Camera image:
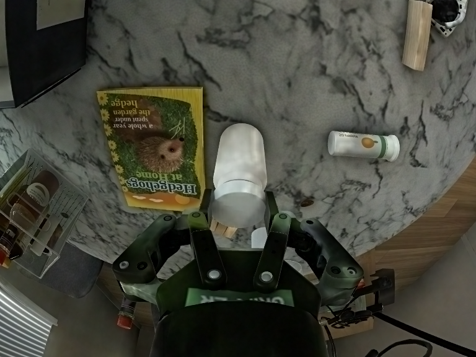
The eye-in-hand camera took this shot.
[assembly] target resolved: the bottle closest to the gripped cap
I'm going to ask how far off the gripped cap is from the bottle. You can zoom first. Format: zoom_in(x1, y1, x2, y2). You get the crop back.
zoom_in(200, 140, 300, 240)
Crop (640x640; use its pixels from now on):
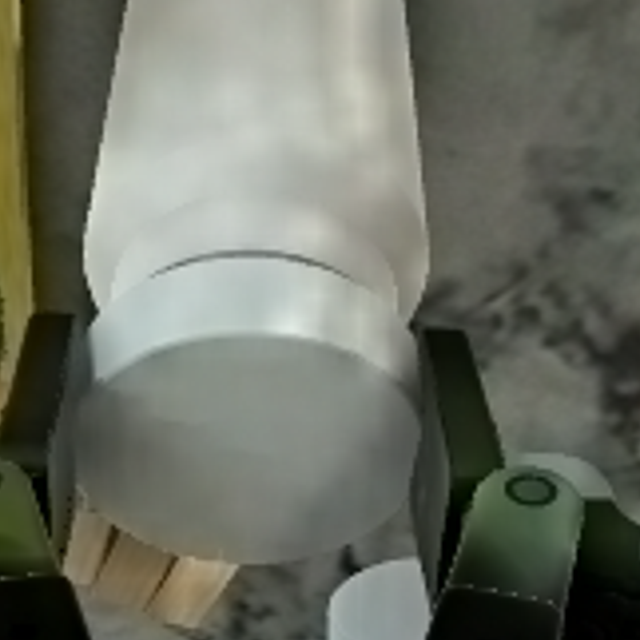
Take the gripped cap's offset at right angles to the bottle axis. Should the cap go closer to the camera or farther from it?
Farther
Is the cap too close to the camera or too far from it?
Too close
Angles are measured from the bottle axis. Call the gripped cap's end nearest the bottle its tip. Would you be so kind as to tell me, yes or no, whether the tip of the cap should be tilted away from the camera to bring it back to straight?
Yes
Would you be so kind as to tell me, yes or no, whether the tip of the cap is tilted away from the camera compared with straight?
No
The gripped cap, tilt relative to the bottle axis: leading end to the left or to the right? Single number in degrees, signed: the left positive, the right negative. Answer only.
1
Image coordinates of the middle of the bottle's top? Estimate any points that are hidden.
(251, 362)
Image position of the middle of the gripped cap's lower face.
(248, 386)
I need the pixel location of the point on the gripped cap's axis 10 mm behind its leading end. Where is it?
(248, 442)
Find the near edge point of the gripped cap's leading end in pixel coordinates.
(254, 256)
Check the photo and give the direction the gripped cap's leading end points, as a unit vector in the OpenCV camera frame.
[0.01, -0.67, 0.74]
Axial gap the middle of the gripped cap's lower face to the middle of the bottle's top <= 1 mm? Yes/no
no
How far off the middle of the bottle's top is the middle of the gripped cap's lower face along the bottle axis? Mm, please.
7.0 mm
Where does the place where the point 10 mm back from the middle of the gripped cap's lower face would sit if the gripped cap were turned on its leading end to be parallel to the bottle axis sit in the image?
(246, 441)
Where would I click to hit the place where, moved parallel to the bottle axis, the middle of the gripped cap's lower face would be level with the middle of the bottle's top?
(250, 349)
